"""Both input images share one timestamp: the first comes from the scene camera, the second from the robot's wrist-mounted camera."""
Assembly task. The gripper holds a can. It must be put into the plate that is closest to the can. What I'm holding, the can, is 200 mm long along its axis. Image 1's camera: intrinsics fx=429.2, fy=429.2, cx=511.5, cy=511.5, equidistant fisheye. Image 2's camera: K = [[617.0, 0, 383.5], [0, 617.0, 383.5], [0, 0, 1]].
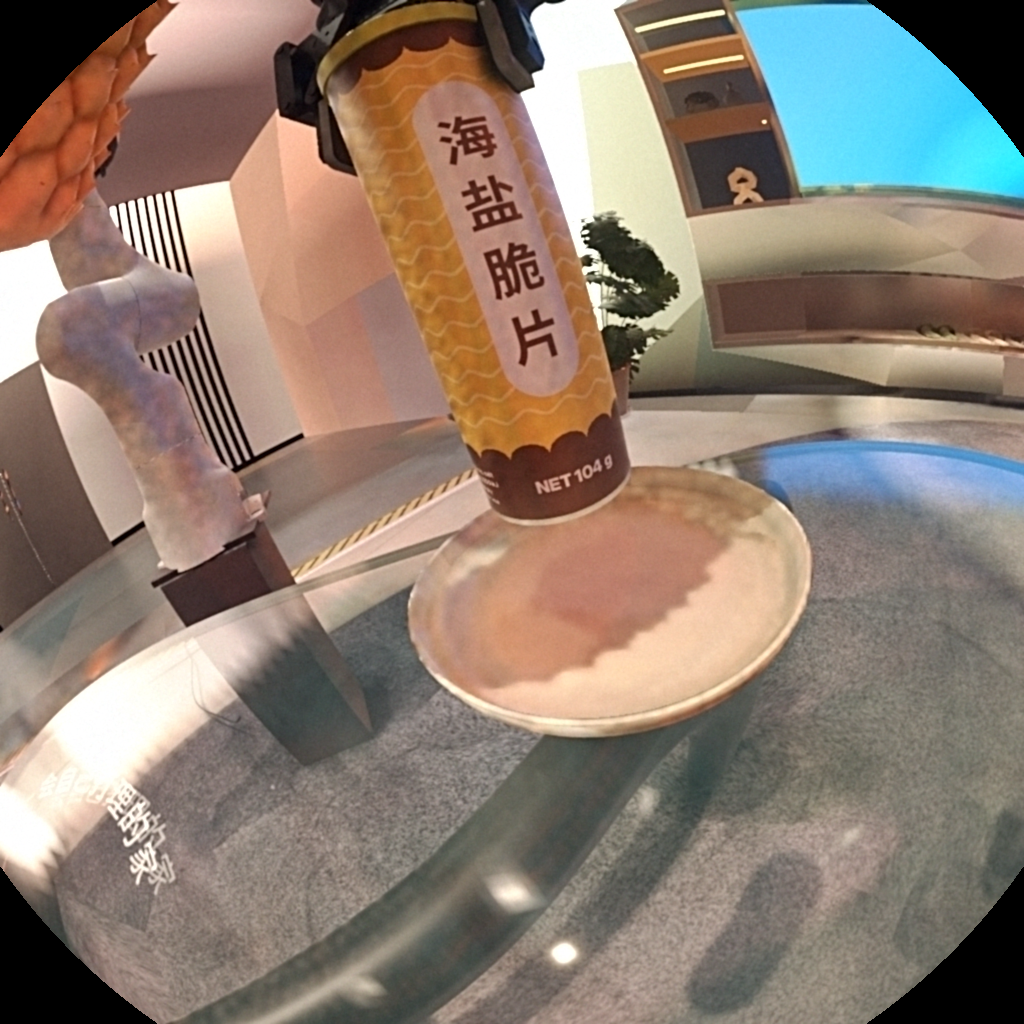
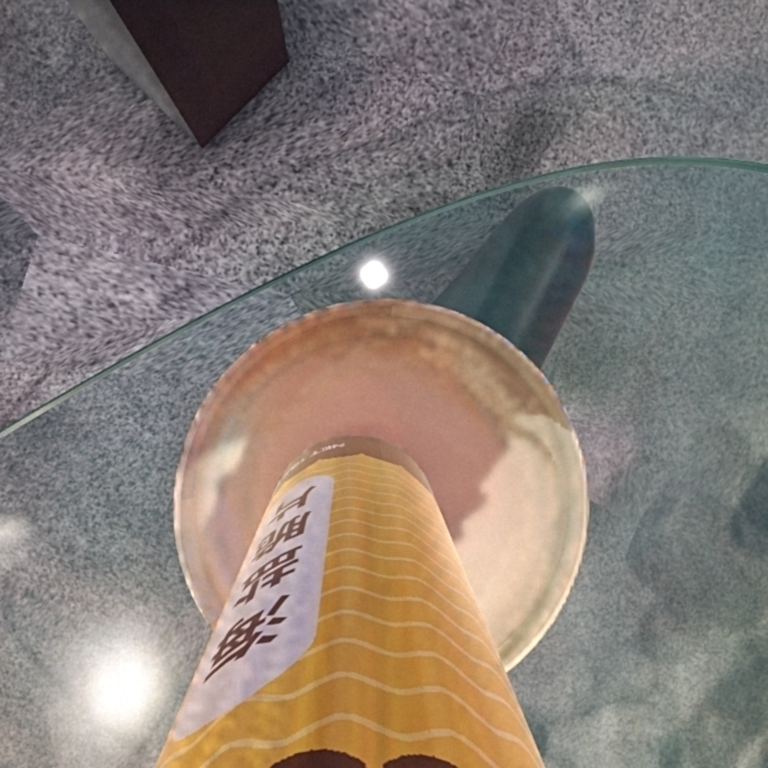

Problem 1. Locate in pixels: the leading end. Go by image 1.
(558, 479)
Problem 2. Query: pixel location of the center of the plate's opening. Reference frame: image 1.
(602, 549)
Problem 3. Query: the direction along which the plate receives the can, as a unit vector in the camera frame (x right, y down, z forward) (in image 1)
[0.26, 0.87, 0.42]
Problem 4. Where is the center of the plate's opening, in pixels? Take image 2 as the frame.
(385, 506)
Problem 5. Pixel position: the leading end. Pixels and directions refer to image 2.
(353, 515)
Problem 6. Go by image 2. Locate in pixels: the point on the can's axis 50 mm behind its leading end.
(352, 566)
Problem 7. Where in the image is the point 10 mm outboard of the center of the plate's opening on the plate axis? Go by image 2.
(386, 511)
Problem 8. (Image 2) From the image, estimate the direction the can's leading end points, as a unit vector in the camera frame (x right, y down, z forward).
[-0.05, -0.13, 0.99]
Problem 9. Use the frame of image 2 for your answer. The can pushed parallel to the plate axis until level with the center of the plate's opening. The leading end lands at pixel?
(353, 498)
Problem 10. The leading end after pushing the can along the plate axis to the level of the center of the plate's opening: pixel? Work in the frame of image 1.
(574, 546)
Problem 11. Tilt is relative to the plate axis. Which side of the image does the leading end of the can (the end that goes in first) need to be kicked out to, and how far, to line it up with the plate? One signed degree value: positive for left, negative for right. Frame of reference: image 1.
3°
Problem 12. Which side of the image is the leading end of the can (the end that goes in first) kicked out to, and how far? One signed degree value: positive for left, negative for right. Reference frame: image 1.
-3°
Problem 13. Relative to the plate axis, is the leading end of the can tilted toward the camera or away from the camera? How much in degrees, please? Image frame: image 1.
Away, 7°
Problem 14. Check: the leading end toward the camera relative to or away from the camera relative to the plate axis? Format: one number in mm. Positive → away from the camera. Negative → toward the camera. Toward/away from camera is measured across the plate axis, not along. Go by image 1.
8.2
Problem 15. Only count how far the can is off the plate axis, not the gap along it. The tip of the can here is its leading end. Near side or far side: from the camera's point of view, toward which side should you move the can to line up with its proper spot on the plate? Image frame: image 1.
Near side
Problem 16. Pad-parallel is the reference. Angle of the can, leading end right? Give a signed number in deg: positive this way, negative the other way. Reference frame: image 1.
-1
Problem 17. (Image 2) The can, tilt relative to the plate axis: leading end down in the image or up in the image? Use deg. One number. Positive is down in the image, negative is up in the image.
-8
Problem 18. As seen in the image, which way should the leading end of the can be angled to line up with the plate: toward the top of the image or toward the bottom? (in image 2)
bottom
